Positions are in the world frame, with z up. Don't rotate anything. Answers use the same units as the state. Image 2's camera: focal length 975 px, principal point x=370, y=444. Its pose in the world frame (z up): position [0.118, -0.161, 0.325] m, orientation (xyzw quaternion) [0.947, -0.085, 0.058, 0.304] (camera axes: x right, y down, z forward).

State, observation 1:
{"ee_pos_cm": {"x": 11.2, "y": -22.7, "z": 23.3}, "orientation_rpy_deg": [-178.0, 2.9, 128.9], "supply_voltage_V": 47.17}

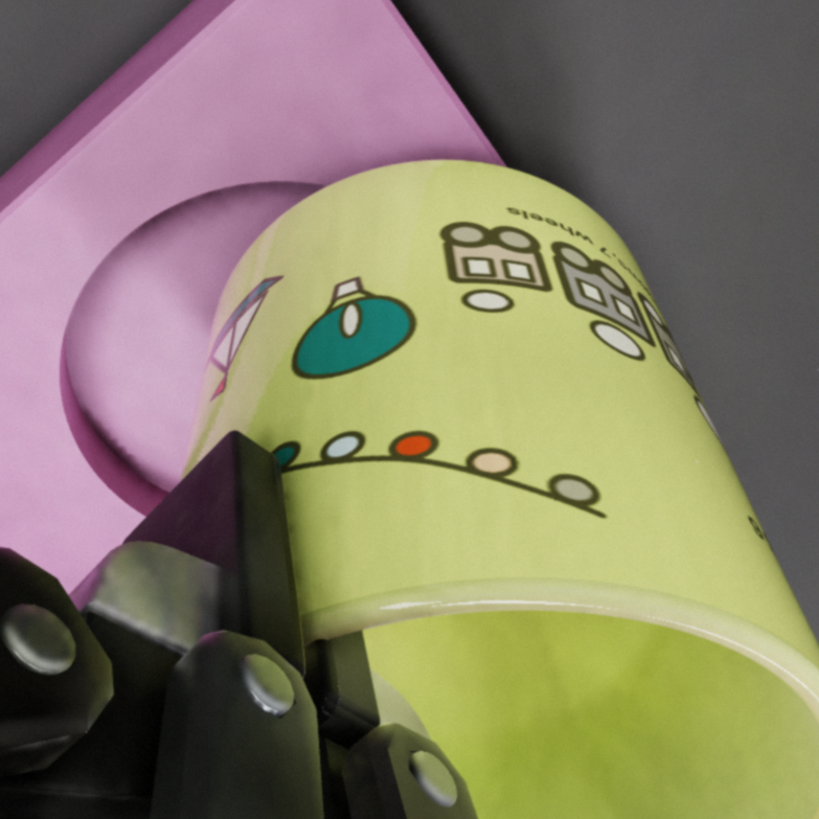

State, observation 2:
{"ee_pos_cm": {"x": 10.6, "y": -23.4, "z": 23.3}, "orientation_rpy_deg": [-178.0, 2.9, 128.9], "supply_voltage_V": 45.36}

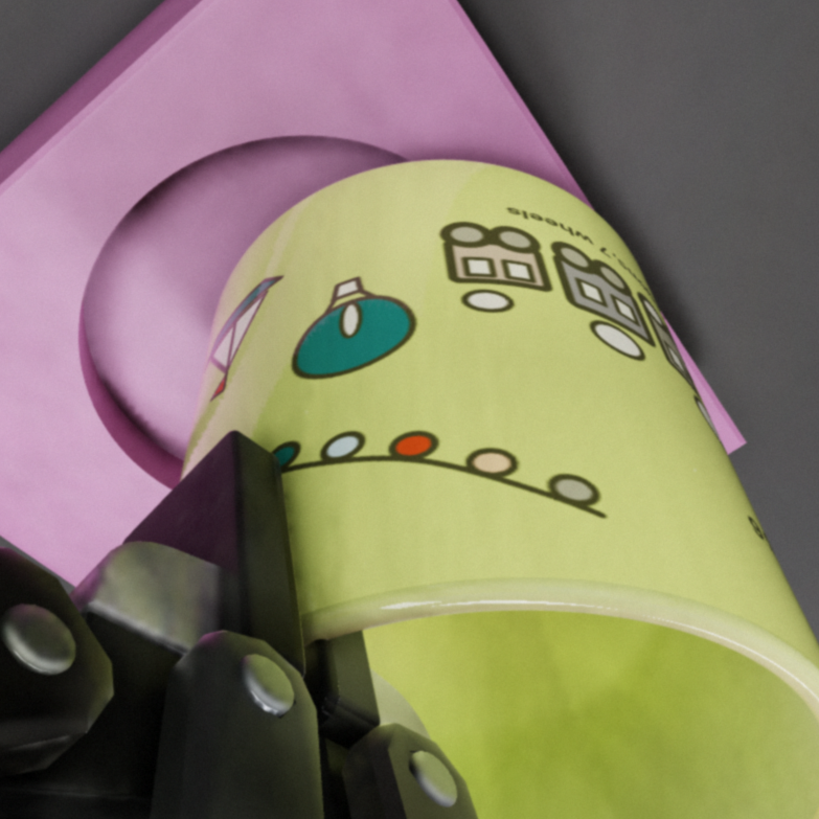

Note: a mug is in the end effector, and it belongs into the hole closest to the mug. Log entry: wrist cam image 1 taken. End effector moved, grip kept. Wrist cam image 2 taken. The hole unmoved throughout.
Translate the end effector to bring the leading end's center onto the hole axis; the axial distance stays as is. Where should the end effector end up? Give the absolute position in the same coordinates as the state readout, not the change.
{"x": 8.2, "y": -23.2, "z": 23.3}

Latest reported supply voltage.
45.36 V

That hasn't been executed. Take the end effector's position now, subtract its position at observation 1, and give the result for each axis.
{"x": -0.6, "y": -0.7, "z": 0.0}

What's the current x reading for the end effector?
10.6 cm
